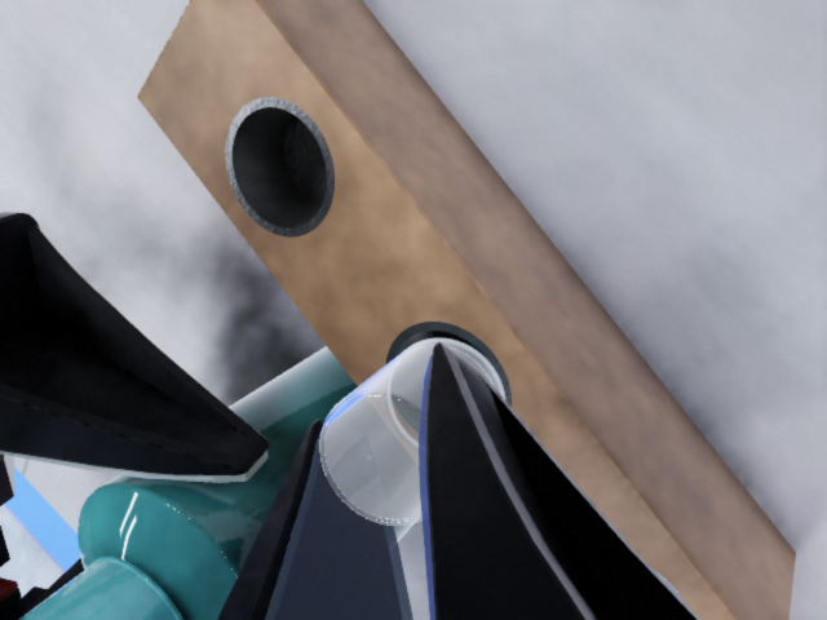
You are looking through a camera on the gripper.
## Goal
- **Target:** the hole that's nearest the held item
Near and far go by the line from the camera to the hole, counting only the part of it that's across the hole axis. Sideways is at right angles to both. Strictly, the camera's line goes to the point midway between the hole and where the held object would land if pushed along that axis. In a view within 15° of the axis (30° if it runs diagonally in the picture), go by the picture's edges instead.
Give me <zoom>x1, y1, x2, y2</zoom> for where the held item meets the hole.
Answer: <zoom>320, 260, 630, 570</zoom>
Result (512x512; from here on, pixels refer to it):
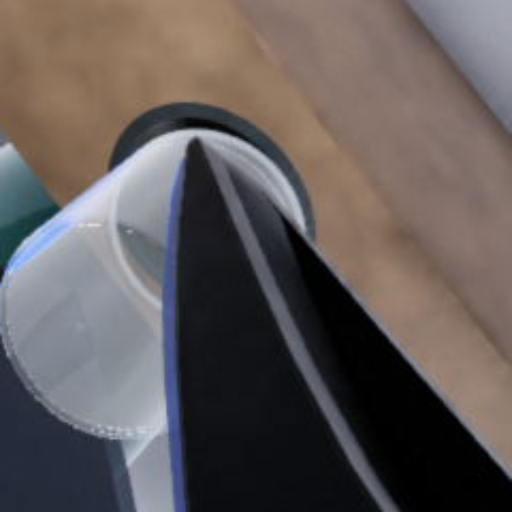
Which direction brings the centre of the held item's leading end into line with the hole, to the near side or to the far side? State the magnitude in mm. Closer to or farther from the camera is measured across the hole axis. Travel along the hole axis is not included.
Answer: 5 mm to the far side
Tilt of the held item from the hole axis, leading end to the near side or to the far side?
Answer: far side
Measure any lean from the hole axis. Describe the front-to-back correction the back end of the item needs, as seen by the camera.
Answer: Leaning away from the camera
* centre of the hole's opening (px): (206, 211)
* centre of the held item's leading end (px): (205, 229)
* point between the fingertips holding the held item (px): (134, 235)
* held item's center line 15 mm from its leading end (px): (148, 285)
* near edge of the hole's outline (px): (266, 154)
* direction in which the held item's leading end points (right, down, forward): [0.37, -0.22, 0.90]
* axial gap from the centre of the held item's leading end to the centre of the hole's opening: 8 mm
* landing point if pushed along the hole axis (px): (241, 194)
